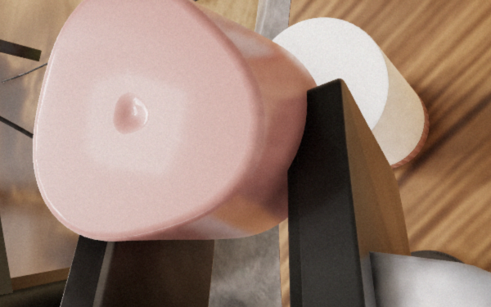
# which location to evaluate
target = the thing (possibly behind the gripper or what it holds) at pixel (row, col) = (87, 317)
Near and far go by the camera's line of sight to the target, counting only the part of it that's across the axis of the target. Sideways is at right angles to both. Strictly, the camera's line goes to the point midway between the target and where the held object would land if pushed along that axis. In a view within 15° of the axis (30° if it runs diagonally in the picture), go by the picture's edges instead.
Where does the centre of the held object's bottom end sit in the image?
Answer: [229, 135]
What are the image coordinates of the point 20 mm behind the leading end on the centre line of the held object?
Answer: [153, 118]
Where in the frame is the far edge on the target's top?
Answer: [255, 65]
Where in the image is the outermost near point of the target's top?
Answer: [384, 110]
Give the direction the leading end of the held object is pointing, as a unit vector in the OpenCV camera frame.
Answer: [0.39, 0.05, 0.92]
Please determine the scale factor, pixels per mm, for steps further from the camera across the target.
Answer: 5.0
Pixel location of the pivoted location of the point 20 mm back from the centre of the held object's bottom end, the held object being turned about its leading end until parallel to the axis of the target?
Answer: [154, 121]
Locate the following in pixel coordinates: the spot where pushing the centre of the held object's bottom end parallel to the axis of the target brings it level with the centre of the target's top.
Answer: [304, 150]
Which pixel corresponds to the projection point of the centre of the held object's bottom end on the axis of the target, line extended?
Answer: [246, 47]
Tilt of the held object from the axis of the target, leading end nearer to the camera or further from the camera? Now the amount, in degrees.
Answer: nearer, 0.7 degrees
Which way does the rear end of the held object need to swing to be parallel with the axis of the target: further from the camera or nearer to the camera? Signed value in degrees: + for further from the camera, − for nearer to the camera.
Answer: -0.7
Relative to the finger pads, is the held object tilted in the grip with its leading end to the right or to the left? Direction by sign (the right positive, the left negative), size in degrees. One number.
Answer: -1.9
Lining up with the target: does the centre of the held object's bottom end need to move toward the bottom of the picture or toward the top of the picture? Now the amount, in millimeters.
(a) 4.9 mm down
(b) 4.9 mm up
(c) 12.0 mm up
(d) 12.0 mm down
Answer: c
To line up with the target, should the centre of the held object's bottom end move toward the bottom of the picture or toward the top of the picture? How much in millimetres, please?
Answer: up, 12.0 mm
